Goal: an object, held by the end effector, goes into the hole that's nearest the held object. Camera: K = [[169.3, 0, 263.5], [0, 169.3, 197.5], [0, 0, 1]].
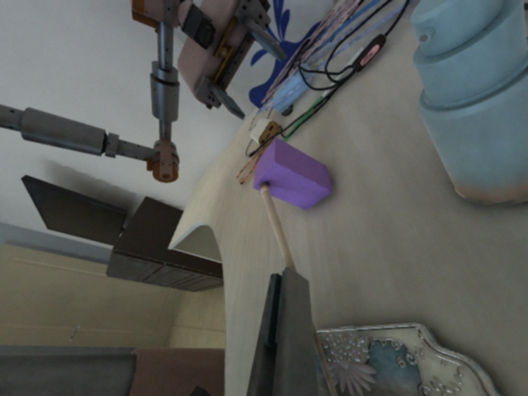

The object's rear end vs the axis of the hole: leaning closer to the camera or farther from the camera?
Farther

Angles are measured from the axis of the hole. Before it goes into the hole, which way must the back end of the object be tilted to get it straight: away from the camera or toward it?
The back end must be tilted 3.7° toward the camera.

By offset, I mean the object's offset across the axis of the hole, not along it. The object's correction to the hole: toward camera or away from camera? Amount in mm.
Away from camera, 3.0 mm.

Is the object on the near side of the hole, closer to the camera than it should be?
Yes

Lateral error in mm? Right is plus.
-3.5 mm

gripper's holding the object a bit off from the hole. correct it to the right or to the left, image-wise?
to the right

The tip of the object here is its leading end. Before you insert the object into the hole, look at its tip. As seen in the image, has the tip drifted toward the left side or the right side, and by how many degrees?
The left side, 19.5 degrees

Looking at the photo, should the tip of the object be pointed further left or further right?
It should be pointed further right.

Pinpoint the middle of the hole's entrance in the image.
(265, 184)

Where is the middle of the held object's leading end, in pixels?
(262, 183)

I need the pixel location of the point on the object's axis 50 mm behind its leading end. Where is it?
(276, 224)

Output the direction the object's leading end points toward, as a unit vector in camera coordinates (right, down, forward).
[-0.26, -0.81, 0.53]

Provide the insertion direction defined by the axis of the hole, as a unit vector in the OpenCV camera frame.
[0.07, -0.79, 0.61]

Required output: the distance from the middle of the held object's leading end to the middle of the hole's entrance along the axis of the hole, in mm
1.0 mm

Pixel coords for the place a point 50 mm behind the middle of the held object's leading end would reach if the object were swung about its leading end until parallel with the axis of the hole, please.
(258, 223)
